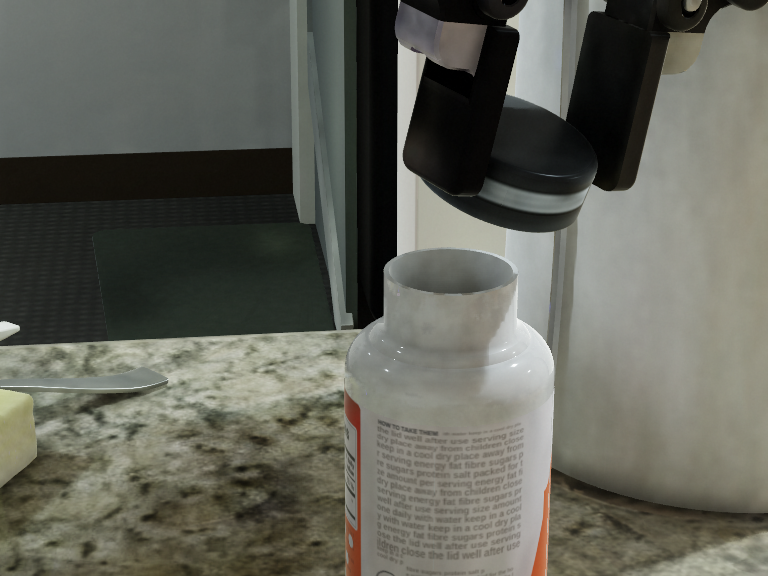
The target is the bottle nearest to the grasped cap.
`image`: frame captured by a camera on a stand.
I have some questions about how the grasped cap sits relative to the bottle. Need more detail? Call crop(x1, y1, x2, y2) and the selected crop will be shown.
crop(330, 10, 720, 400)
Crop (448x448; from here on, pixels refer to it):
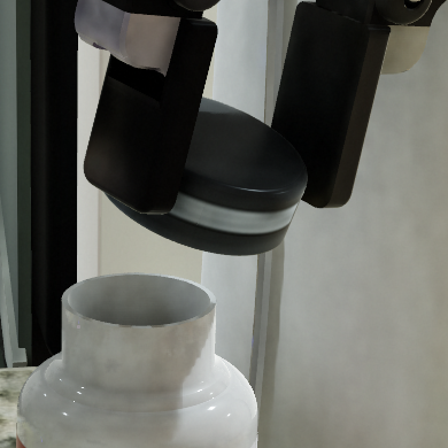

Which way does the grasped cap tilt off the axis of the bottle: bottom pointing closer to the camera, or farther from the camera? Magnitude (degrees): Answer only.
Farther, 9°

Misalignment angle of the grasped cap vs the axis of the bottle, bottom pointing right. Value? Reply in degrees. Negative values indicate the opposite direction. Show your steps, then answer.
Bottom at [190, 200]
10 mm back along its center line: [207, 157]
If it were straight, that would be at [191, 152]
The difference has a component of 15.9 px right
At about 5.09 px/mm, that's 15.9 / 5.09 = 3.1 mm
Its tail end leans asin(3.1 / 10) = 18° that way, so its bottom points left
=> -18

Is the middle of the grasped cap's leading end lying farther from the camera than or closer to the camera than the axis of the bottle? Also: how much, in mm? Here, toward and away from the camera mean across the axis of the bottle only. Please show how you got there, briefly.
Bottom at [190, 200], bottle at [138, 299]
Gap along the axis ≈ 22.6 mm
Pushed straight on, it lands at [187, 305]
Its miss has a component of 5.5 px closer to the camera
Scale that way ≈ 1.77 px/mm
Offset = 5.5 / 1.77 = 3.1 mm
=> Closer, 3.1 mm

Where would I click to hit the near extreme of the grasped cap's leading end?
[185, 247]

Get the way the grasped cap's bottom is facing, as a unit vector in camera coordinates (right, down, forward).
[-0.30, 0.81, 0.50]
